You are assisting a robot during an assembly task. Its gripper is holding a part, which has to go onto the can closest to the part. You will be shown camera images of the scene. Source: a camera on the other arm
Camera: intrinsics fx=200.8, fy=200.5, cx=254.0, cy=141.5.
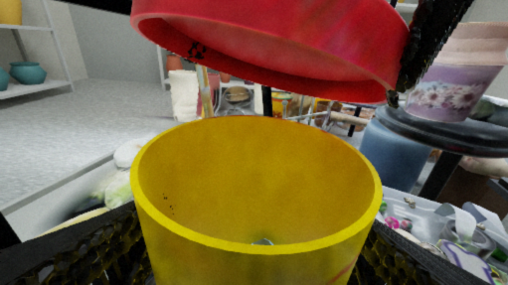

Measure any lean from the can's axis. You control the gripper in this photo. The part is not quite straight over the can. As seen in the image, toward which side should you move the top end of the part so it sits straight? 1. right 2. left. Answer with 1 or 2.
2

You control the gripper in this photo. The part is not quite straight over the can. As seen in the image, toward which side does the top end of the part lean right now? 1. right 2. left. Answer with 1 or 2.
1

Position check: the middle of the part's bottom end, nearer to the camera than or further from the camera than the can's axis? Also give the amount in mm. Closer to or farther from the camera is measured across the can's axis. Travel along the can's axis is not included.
further, 14.3 mm

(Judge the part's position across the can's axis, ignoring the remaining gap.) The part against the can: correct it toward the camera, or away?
toward the camera

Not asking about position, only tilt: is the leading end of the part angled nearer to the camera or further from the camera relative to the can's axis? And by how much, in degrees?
nearer, 16°
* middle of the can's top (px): (257, 150)
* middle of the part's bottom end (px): (263, 73)
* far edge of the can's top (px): (260, 115)
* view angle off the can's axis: 62°
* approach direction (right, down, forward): [-0.07, 0.90, 0.44]
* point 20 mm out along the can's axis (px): (262, 97)
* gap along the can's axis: 25.9 mm
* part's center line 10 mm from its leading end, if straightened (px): (266, 44)
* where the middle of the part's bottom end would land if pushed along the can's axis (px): (258, 135)
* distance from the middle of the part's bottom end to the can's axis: 14.3 mm
